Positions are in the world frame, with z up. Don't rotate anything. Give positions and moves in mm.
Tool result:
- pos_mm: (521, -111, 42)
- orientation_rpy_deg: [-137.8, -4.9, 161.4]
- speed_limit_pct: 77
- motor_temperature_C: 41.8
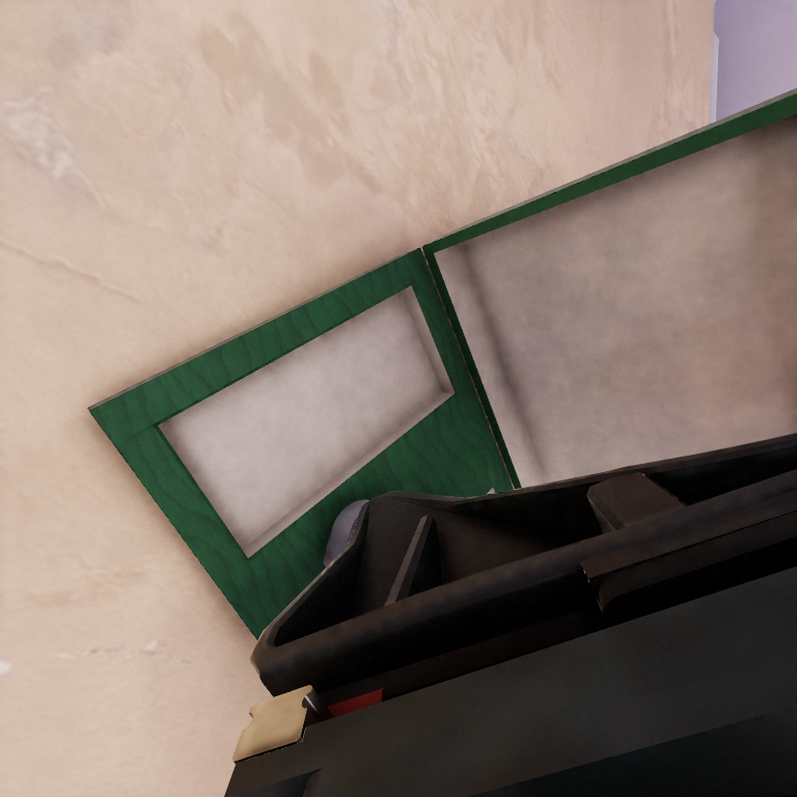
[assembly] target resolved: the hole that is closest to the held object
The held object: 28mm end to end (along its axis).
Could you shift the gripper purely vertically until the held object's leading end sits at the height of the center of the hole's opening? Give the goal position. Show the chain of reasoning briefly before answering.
Now at (521, -111, 42)
Move by (0, 0, -2)
x: 521 + 0 = 521
y: -111 + 0 = -111
z: 42 - 2 = 40
Final answer: (521, -111, 40)

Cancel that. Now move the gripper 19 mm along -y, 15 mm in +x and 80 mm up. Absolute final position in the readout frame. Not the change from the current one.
(536, -130, 122)
